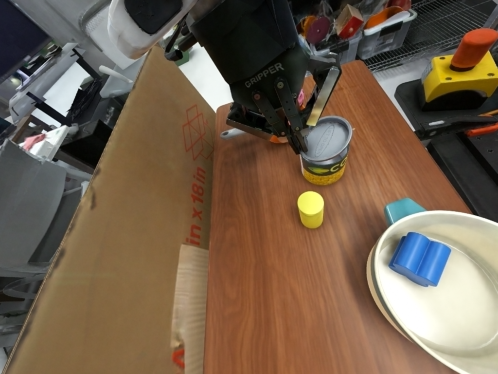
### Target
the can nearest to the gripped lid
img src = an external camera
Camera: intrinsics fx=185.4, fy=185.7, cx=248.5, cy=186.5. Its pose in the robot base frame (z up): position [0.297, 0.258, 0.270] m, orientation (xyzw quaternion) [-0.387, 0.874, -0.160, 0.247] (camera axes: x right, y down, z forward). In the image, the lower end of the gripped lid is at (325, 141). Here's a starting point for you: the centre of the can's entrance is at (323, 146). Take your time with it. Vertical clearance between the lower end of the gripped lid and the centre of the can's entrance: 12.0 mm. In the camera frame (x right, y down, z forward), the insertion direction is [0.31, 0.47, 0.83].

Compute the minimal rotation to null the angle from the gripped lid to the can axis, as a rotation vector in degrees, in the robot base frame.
[15, -10, 0]
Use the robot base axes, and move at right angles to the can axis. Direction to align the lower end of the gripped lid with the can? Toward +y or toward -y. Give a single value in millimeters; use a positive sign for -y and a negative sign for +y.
1
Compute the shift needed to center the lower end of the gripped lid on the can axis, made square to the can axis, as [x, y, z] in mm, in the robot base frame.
[3.3, -0.6, 0.0]
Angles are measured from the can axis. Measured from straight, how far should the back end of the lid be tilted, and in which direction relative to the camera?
6°, away from the camera
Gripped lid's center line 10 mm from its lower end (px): (322, 137)
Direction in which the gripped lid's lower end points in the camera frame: [0.59, 0.37, 0.72]
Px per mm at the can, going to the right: 0.8
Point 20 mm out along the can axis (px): (323, 136)
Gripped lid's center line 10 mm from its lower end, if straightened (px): (325, 136)
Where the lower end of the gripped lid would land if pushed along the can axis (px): (324, 147)
